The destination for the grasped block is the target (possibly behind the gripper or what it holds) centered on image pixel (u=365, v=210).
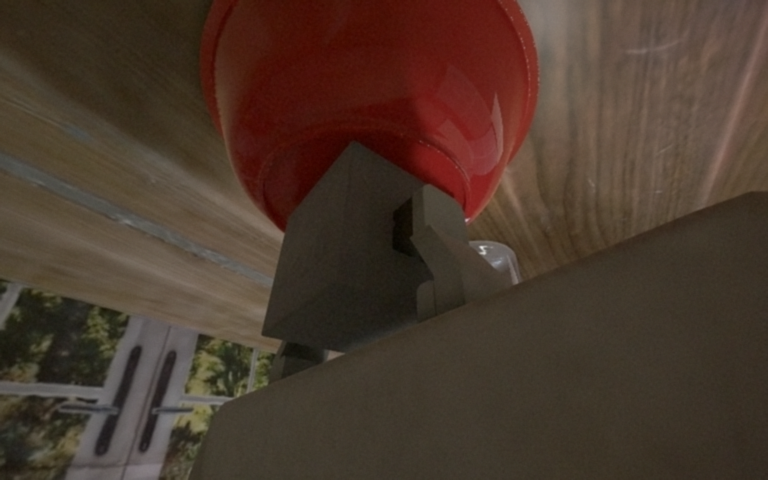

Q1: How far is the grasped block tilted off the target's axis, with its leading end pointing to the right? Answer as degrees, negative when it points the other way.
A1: -0.6
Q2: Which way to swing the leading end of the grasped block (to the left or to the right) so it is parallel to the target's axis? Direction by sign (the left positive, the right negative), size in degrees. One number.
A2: -0.6
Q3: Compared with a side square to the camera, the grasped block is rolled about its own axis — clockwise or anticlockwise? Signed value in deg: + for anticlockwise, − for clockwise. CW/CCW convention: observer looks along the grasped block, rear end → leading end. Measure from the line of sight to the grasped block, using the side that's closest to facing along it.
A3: -33.9
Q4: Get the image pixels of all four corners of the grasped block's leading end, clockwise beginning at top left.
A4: (353, 138), (460, 203), (383, 256), (287, 217)
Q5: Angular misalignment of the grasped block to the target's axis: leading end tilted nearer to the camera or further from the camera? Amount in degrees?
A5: further, 2.8°
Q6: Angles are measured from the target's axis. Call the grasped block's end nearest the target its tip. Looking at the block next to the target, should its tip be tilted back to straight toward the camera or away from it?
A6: Its tip should be tilted back toward the camera.
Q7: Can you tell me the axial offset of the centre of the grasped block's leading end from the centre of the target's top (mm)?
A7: 3 mm
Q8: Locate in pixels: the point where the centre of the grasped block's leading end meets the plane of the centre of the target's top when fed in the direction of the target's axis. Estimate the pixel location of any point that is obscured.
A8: (371, 206)
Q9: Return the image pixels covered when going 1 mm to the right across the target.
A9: 2.3
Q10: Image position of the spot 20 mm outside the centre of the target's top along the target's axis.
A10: (362, 249)
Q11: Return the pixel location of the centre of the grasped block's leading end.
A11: (371, 210)
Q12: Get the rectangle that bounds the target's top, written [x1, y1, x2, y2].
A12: [285, 150, 444, 249]
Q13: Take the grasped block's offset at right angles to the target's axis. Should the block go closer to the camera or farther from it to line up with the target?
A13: Farther
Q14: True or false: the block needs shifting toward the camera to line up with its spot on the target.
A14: False
